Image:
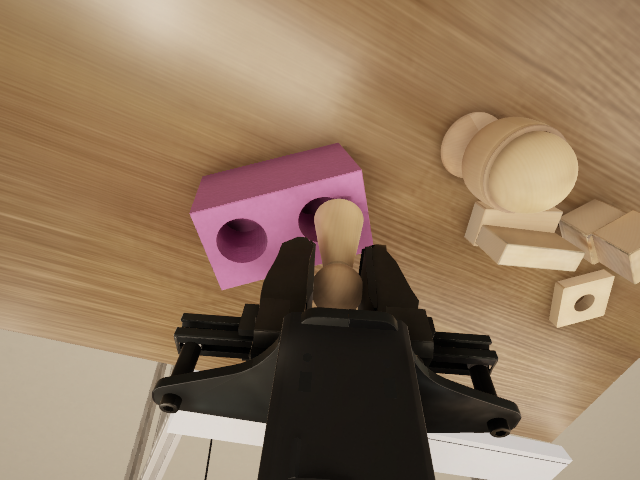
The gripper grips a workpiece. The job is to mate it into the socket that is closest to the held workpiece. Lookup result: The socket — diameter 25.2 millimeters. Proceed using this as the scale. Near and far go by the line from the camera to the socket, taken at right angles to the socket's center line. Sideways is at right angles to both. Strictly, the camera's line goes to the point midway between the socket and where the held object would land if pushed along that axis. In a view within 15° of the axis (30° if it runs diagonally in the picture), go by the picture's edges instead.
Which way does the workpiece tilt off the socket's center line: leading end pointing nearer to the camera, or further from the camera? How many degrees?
Nearer, 2°

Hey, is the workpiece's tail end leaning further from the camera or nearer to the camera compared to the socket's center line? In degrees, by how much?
Further, 2°

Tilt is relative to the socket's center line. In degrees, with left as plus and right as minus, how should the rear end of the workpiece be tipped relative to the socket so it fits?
-14°

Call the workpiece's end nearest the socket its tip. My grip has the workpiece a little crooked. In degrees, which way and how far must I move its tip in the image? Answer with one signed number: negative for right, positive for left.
14°
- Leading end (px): (338, 220)
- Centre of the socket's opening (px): (323, 220)
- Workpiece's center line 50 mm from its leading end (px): (337, 289)
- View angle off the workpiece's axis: 32°
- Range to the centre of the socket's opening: 18.9 cm
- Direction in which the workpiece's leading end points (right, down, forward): [0.05, -0.58, 0.81]
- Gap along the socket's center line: 4 mm
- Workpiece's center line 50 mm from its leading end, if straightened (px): (365, 275)
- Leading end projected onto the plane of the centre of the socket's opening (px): (337, 216)
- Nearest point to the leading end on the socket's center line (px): (324, 224)
